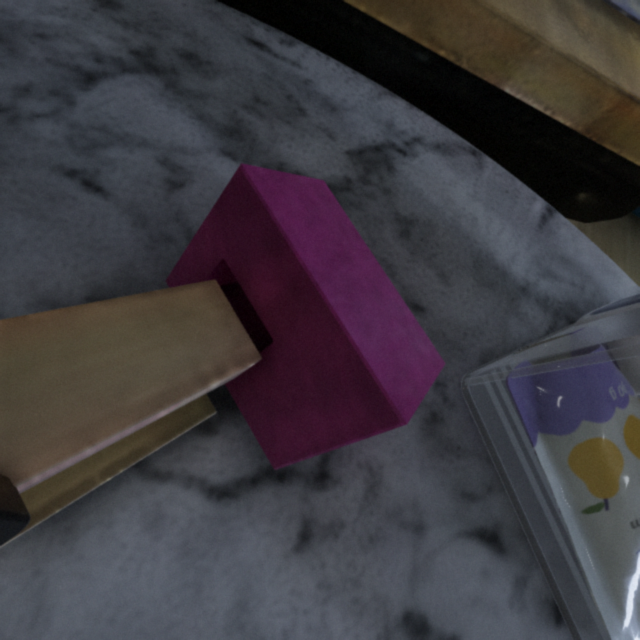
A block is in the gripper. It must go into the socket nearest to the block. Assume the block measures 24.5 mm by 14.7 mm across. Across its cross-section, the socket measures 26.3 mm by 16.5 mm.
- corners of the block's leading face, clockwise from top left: (216, 278), (263, 358), (235, 378), (192, 305)

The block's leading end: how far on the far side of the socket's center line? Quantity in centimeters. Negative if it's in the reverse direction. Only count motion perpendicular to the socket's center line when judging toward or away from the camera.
+0.15

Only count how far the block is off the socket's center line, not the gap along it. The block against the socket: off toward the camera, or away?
away
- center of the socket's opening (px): (233, 314)
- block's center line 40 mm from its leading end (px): (42, 396)
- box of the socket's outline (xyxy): [197, 257, 274, 366]
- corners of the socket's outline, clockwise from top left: (223, 257), (274, 341), (242, 366), (197, 290)
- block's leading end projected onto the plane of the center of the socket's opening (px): (233, 327)
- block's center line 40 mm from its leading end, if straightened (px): (41, 393)
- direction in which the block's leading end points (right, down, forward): [0.54, -0.26, 0.80]
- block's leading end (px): (225, 330)
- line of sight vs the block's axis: 52.8°
